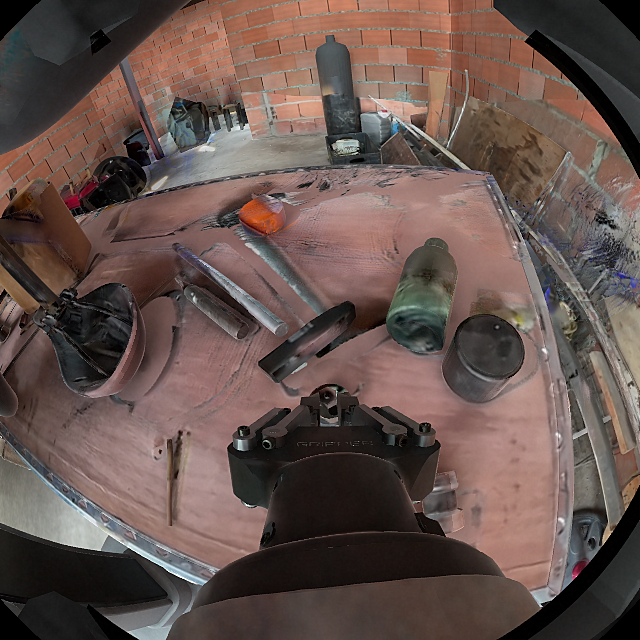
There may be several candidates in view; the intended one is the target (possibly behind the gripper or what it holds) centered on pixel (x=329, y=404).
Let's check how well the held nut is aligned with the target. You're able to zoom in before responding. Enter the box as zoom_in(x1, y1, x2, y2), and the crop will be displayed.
zoom_in(270, 350, 370, 450)
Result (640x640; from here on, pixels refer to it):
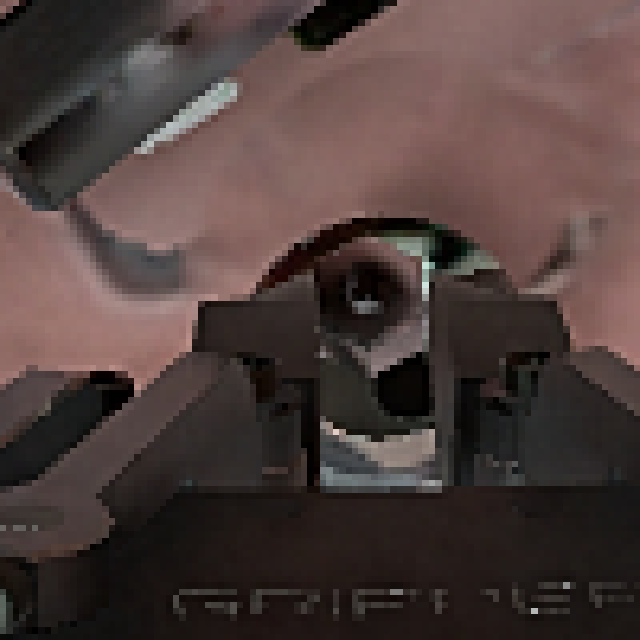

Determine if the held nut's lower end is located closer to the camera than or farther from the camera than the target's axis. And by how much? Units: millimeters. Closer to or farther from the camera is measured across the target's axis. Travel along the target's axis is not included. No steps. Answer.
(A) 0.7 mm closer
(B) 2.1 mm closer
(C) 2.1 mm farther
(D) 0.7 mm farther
C

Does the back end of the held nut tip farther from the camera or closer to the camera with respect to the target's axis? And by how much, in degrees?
Farther, 3°
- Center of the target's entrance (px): [381, 345]
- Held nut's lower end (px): [366, 323]
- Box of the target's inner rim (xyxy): [282, 254, 481, 440]
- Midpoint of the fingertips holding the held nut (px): [366, 283]
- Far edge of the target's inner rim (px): [355, 258]
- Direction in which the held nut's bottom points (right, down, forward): [0.00, 0.66, 0.75]
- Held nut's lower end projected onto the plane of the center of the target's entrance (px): [369, 332]
